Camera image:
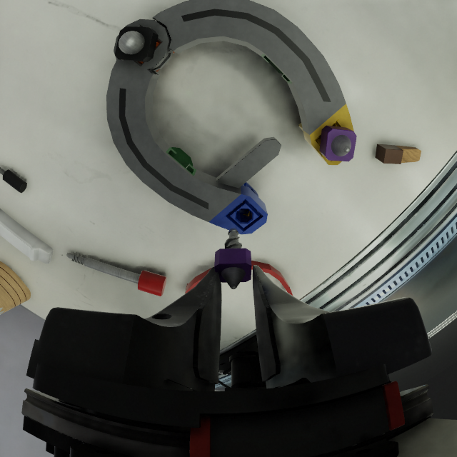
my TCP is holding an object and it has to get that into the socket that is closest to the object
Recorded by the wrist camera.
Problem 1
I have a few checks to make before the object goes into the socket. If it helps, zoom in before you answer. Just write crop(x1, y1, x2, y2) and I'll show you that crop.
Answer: crop(200, 180, 300, 280)
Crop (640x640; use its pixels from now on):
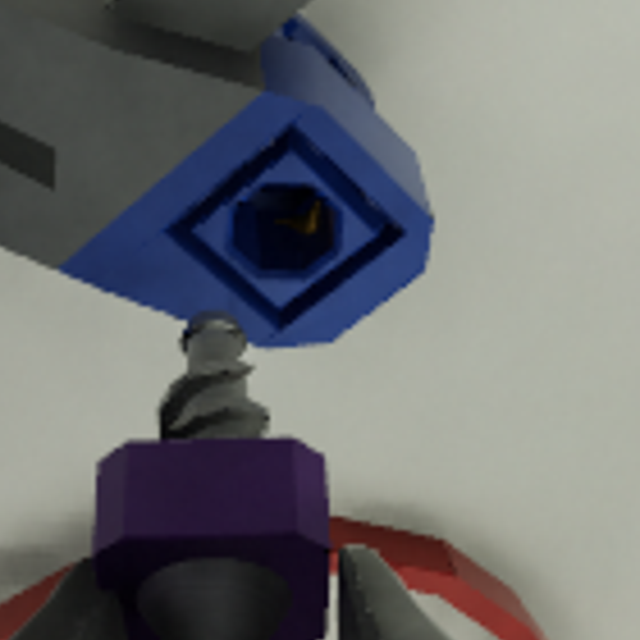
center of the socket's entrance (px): [284, 232]
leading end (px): [213, 324]
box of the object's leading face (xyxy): [183, 303, 242, 343]
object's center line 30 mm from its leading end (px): [214, 562]
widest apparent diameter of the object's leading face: 59 px
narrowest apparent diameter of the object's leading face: 39 px
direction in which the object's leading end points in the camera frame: [0.01, -0.73, 0.68]
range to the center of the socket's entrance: 17.4 cm
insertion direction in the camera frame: [0.01, -0.57, 0.82]
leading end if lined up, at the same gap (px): [293, 323]
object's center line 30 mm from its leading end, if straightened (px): [216, 518]
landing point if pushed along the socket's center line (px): [211, 232]
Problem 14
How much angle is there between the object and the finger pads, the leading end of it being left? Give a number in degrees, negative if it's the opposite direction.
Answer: -2
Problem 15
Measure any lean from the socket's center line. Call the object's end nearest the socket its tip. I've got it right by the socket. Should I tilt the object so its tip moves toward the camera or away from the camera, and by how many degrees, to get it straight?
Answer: Tip away from the camera, 12°
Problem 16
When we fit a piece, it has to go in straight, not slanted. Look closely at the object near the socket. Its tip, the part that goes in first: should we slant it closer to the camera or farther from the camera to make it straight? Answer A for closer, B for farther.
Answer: B
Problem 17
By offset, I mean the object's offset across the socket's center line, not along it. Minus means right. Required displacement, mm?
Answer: -8.5 mm
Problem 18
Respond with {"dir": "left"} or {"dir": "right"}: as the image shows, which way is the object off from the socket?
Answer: {"dir": "left"}
